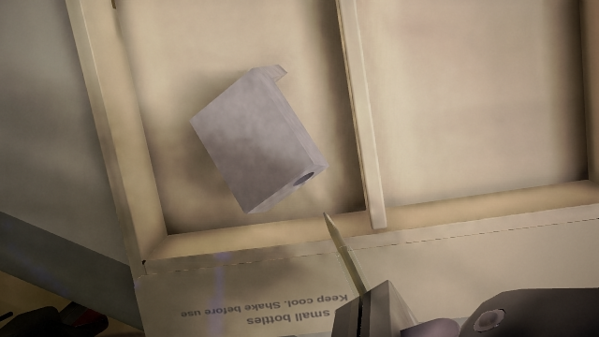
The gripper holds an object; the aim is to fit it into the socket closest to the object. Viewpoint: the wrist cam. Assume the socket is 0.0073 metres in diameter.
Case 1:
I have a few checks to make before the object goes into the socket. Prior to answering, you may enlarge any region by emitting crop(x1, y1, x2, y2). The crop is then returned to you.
crop(230, 130, 430, 330)
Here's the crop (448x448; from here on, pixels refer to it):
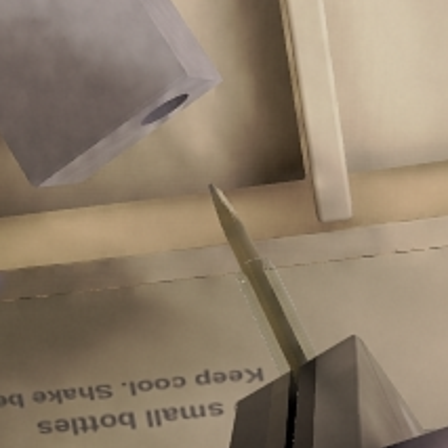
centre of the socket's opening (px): [164, 109]
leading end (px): [214, 187]
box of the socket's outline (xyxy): [141, 93, 188, 125]
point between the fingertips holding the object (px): [350, 438]
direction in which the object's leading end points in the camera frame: [-0.33, -0.70, 0.64]
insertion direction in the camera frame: [-0.52, -0.82, 0.23]
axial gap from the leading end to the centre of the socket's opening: 12 mm
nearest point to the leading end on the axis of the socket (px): [214, 187]
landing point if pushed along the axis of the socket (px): [164, 109]

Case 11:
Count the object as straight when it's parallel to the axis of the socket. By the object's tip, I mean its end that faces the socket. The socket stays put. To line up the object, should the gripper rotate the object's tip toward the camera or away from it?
Rotate the tip 27° toward the camera.

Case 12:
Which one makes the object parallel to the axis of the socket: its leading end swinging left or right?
left

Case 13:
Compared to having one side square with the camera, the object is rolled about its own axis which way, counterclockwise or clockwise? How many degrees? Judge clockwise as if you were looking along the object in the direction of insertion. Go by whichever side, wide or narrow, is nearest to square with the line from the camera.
counterclockwise, 18°

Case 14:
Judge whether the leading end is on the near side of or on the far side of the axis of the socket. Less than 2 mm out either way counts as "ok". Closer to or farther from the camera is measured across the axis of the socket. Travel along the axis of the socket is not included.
ok
